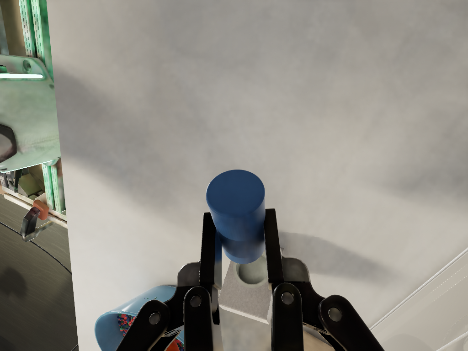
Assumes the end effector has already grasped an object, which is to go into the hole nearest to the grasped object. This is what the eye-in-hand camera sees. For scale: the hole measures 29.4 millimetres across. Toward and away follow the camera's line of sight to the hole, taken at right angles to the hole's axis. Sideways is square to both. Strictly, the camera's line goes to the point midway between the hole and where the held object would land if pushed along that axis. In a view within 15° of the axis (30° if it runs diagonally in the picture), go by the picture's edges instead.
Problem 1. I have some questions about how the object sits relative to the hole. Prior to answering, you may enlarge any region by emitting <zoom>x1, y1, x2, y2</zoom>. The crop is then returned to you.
<zoom>150, 150, 350, 350</zoom>
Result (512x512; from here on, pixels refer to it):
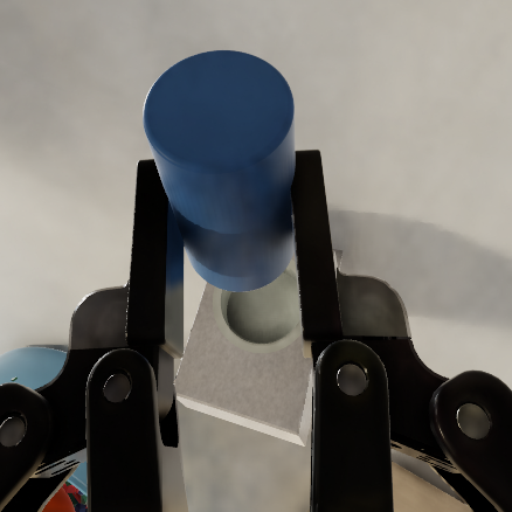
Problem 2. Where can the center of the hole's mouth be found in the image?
(261, 299)
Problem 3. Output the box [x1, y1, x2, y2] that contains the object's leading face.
[185, 188, 295, 293]
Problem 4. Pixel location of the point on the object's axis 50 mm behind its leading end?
(221, 127)
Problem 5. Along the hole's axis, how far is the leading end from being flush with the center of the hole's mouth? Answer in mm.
63.5 mm
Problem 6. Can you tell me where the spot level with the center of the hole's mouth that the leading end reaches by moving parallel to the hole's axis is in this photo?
(275, 318)
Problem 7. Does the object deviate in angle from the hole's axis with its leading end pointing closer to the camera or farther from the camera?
Farther
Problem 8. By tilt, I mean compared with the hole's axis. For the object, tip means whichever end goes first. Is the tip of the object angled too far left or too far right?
Too far left
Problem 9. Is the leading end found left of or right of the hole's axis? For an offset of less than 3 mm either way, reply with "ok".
ok
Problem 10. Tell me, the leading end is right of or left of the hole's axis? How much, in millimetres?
Right, 1.7 mm
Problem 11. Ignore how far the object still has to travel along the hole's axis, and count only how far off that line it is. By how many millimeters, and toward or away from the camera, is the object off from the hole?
7.9 mm toward the camera.
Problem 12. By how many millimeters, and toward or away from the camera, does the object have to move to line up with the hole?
7.9 mm away from the camera.
